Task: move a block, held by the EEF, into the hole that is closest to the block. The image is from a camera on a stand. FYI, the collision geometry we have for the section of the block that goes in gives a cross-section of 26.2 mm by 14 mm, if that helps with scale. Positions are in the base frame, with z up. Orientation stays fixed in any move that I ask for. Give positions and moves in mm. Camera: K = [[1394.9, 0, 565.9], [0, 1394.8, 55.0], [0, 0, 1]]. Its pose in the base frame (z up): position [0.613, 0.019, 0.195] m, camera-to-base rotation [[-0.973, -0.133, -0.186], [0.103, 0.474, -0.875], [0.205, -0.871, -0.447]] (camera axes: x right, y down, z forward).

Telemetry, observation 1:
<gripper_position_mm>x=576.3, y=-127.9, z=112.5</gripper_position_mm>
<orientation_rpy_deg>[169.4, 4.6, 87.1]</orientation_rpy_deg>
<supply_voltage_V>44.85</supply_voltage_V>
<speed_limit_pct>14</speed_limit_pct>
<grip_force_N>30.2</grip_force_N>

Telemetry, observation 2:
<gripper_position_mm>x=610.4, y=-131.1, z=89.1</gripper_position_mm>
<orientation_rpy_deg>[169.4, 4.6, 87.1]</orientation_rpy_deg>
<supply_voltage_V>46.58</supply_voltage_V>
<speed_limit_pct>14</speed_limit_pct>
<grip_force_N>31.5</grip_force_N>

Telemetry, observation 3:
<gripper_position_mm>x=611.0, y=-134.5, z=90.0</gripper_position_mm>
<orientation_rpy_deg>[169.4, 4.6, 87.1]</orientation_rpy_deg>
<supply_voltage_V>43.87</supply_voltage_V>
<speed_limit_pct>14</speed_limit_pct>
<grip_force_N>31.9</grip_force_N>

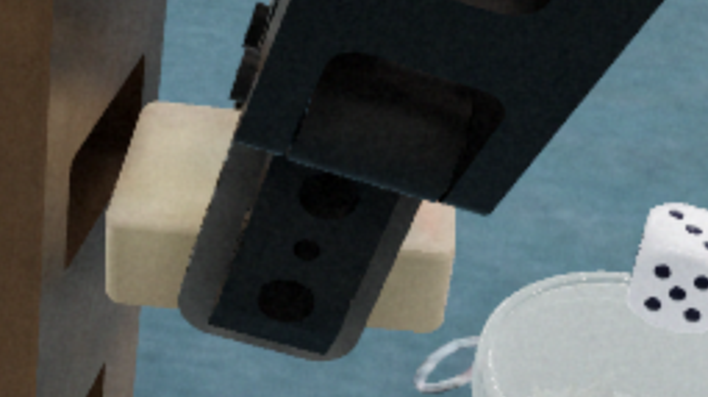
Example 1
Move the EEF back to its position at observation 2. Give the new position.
x=610.4, y=-131.1, z=89.1

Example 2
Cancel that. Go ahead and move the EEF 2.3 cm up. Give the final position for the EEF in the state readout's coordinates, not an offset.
x=611.0, y=-134.5, z=113.0
